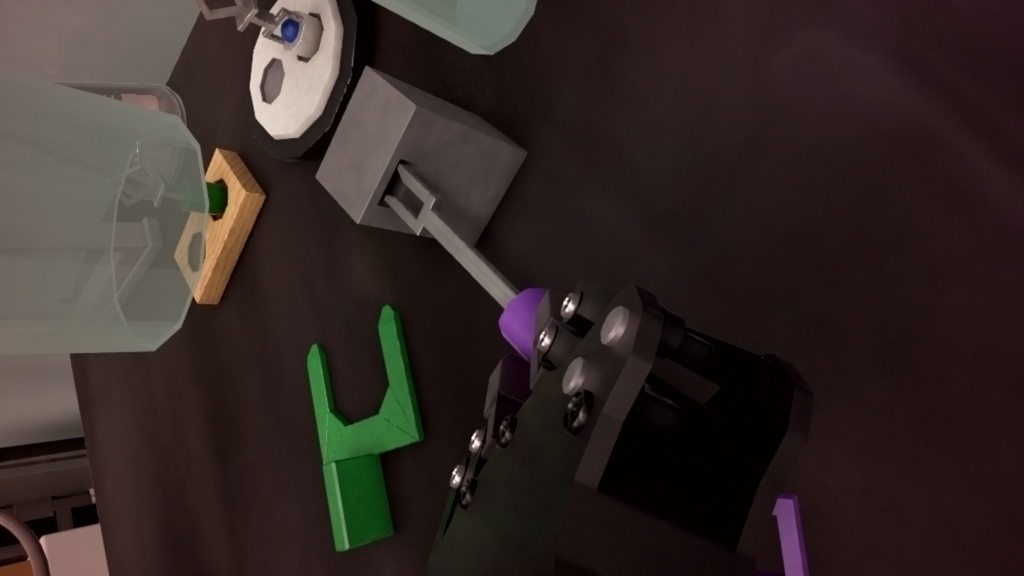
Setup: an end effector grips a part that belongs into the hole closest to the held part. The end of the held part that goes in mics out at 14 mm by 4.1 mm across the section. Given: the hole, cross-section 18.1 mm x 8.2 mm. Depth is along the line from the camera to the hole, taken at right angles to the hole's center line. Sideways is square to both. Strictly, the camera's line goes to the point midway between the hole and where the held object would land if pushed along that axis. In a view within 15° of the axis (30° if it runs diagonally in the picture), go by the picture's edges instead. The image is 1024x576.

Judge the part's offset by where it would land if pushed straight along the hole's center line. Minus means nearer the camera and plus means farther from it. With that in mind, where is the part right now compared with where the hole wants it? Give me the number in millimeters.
-1.9 mm
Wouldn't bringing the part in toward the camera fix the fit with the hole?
No
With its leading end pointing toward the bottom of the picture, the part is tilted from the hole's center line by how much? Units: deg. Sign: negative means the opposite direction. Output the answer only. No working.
-1
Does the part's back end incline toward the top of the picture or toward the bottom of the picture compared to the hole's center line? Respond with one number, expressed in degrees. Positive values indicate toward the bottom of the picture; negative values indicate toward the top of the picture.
1
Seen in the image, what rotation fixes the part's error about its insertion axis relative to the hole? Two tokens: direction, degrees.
clockwise 5
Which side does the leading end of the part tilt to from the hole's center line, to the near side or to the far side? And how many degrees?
near side, 1 degree
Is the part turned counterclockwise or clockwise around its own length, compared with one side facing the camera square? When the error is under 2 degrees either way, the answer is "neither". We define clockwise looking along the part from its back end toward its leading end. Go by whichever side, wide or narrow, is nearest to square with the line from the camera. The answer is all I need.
counterclockwise
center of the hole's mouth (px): (397, 184)
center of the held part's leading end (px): (396, 182)
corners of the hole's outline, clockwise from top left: (400, 158), (418, 164), (395, 209), (376, 205)
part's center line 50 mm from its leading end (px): (482, 269)
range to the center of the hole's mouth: 21.1 cm
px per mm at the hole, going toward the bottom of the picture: 2.9
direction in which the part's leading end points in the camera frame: [-0.61, -0.60, 0.52]
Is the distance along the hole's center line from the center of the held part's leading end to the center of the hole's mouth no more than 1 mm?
yes
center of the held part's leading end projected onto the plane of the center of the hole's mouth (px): (394, 181)
